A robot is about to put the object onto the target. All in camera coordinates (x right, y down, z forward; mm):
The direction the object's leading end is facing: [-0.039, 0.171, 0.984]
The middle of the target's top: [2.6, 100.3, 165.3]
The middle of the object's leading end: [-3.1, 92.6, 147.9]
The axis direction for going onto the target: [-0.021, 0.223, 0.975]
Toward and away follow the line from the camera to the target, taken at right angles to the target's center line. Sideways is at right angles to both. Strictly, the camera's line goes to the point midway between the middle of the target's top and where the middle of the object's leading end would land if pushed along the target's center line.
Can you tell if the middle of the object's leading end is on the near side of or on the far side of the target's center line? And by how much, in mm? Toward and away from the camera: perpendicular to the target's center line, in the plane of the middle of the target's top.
3.9 mm to the near side
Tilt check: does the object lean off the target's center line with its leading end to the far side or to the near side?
near side
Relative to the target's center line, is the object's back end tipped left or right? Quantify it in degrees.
0.9° right
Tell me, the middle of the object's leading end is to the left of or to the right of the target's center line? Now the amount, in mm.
5.8 mm left
